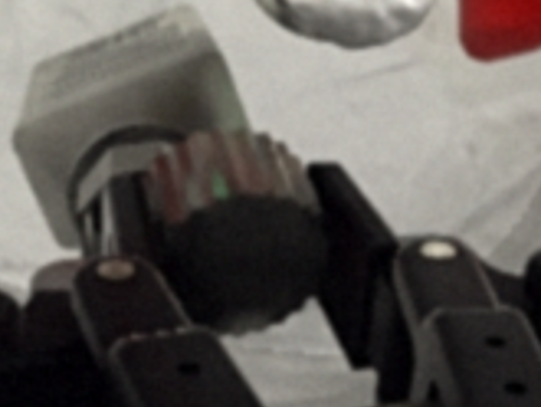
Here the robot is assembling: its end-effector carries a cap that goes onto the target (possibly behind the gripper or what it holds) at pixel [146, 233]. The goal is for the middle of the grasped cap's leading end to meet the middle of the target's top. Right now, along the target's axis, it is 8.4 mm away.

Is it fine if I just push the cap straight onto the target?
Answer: No. Tilt the cap's rear end 13.9° to the near side, pivoting on its leading end. Shift the cap 1.47 cm left and 0.64 cm to the far side. Then guide it straight on.
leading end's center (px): [221, 204]
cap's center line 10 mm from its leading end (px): [231, 237]
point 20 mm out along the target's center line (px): [151, 280]
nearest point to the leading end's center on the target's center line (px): [148, 251]
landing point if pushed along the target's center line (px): [216, 187]
